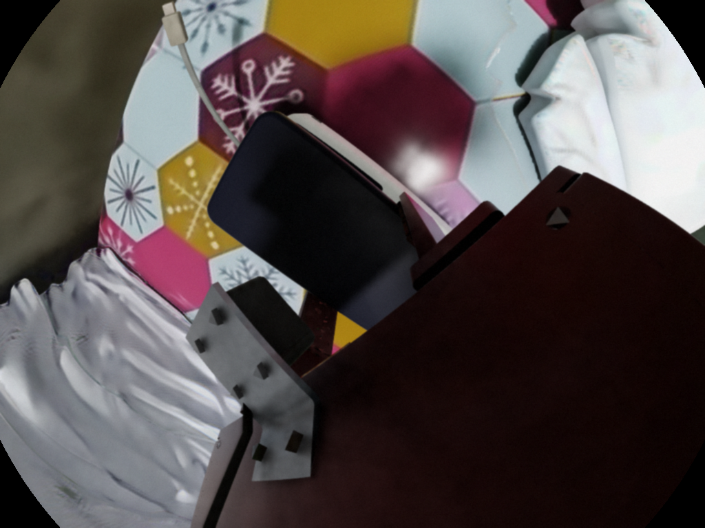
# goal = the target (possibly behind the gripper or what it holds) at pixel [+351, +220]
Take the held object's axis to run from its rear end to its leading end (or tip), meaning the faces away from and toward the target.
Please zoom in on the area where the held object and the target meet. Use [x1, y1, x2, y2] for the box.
[80, 40, 460, 420]
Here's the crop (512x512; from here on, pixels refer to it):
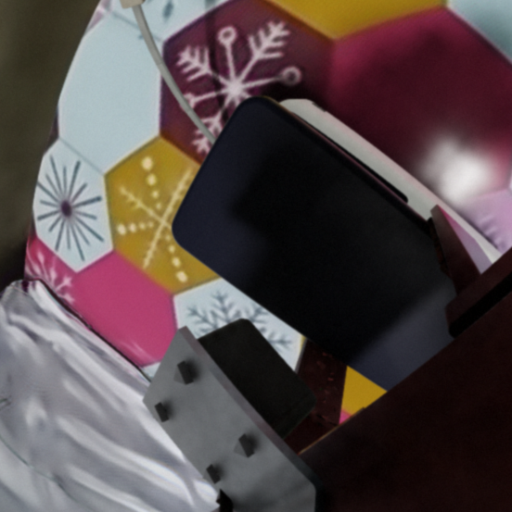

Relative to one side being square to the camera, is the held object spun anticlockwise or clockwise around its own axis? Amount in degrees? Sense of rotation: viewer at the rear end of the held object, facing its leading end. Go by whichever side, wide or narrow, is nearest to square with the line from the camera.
clockwise, 26°

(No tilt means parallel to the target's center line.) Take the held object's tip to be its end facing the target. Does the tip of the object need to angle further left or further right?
Further right

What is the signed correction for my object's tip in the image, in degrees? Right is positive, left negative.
2°

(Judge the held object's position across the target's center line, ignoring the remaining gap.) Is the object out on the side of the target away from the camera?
Yes

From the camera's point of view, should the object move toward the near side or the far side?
Toward the near side.

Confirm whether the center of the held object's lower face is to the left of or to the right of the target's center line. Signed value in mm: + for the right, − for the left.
-1.2

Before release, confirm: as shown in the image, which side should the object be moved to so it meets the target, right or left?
Right

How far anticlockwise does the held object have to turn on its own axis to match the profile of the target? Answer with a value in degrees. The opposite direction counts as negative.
+2

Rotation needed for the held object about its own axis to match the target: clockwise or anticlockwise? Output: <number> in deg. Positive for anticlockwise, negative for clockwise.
+2
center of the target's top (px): (366, 243)
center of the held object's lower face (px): (354, 273)
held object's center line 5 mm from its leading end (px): (352, 278)
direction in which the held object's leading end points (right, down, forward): [0.08, -0.51, 0.86]
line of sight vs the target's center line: 23°
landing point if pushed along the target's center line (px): (361, 248)
